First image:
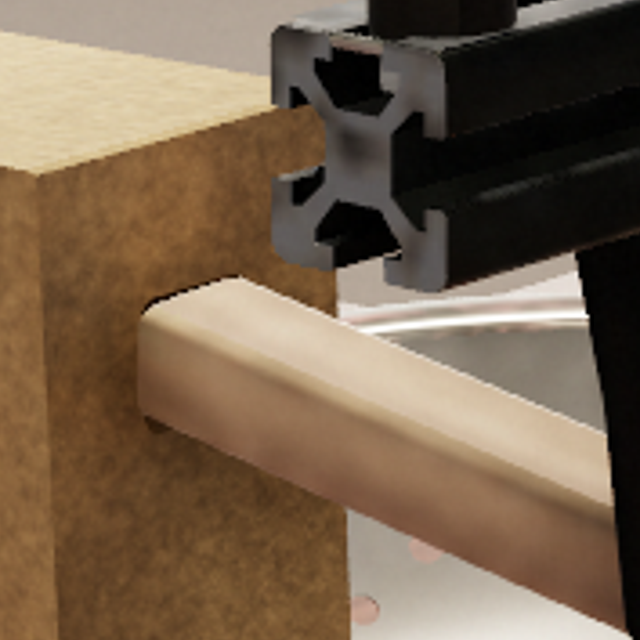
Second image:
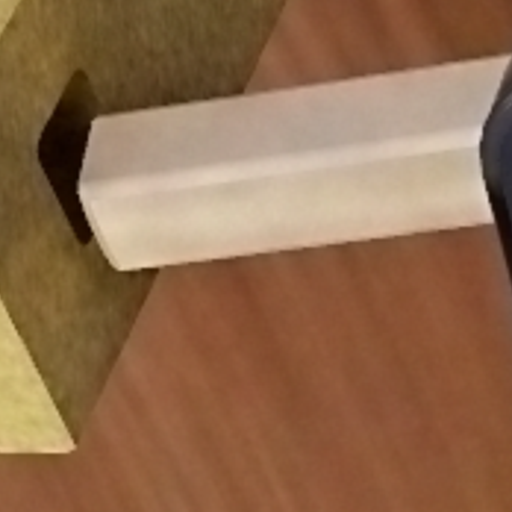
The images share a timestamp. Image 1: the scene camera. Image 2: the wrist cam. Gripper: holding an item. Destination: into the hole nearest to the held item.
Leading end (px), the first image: (181, 341)
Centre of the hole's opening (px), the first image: (197, 353)
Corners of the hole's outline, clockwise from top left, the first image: (139, 302), (247, 270), (253, 404), (145, 438)
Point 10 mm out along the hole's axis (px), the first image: (331, 382)
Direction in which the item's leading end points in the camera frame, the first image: [-0.67, -0.29, 0.69]
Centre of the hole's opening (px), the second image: (81, 157)
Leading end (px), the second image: (97, 194)
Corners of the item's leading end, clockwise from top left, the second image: (85, 111), (128, 195), (109, 278), (64, 193)
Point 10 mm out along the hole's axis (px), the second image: (233, 153)
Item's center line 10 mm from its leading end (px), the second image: (256, 174)
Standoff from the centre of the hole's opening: 0.8 mm
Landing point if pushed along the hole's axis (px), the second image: (85, 194)
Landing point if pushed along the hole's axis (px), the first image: (171, 339)
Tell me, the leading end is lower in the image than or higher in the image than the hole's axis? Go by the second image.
Lower
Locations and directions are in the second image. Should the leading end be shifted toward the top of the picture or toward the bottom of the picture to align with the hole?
Up
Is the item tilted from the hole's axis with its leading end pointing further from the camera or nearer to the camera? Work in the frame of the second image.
Nearer
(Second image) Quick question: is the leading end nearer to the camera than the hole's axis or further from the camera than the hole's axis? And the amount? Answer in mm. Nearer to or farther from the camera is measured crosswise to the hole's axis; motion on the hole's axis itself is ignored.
0.4 mm further
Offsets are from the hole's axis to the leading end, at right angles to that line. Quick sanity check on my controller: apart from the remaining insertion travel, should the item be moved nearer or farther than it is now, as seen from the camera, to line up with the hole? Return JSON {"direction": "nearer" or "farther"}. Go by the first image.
{"direction": "farther"}
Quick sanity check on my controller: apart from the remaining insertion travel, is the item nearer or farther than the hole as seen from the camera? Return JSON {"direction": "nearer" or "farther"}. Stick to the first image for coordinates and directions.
{"direction": "nearer"}
